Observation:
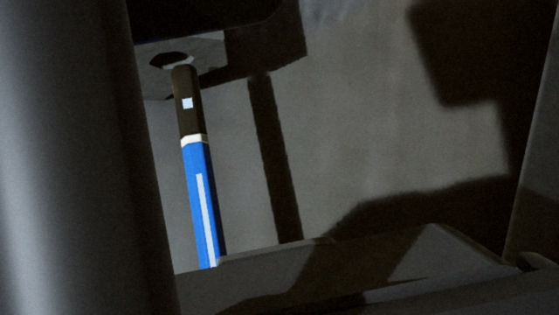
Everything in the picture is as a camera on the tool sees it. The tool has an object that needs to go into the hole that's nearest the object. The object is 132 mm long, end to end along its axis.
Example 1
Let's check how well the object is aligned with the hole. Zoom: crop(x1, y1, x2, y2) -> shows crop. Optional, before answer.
crop(90, 0, 260, 170)
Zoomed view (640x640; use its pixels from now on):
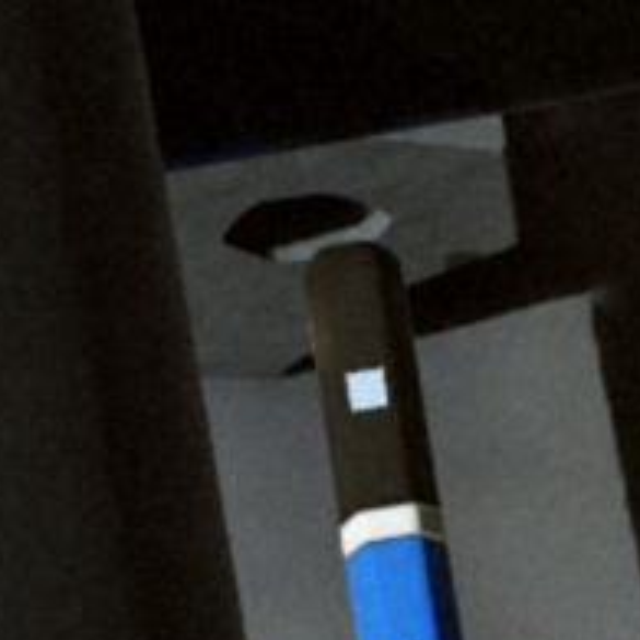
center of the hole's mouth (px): (306, 229)
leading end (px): (348, 249)
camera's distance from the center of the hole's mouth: 19.3 cm
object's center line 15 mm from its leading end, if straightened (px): (372, 426)
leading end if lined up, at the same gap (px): (311, 262)
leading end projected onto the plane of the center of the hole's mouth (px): (344, 216)
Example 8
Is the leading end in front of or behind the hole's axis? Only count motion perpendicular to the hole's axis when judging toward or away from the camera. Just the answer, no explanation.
in front
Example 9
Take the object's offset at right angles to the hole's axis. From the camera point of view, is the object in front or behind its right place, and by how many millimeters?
In front, 1.7 mm
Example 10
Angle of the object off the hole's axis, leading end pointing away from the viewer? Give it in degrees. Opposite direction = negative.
1
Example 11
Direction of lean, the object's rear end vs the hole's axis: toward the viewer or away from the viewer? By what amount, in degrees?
1° toward
